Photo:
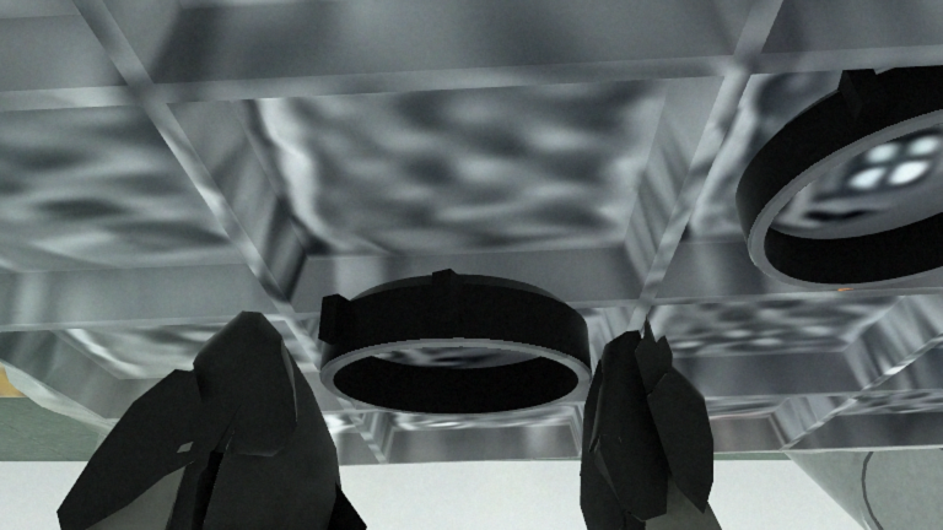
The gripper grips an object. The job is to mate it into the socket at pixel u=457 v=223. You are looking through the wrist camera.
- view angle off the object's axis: 68.9°
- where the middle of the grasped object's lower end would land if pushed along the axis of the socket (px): (456, 297)
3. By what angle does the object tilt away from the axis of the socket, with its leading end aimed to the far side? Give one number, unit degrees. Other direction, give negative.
-5.0
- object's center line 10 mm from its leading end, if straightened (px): (457, 373)
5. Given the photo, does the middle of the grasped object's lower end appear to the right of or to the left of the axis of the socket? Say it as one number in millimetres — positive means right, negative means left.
-0.3
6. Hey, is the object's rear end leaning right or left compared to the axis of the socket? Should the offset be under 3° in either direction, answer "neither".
neither
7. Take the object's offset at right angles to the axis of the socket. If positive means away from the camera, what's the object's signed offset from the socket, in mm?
+24.3 mm
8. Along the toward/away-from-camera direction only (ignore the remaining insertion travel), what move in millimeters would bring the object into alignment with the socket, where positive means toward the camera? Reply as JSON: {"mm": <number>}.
{"mm": 24.3}
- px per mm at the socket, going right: 6.5
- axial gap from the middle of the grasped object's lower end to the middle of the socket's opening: 5.1 mm
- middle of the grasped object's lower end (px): (456, 321)
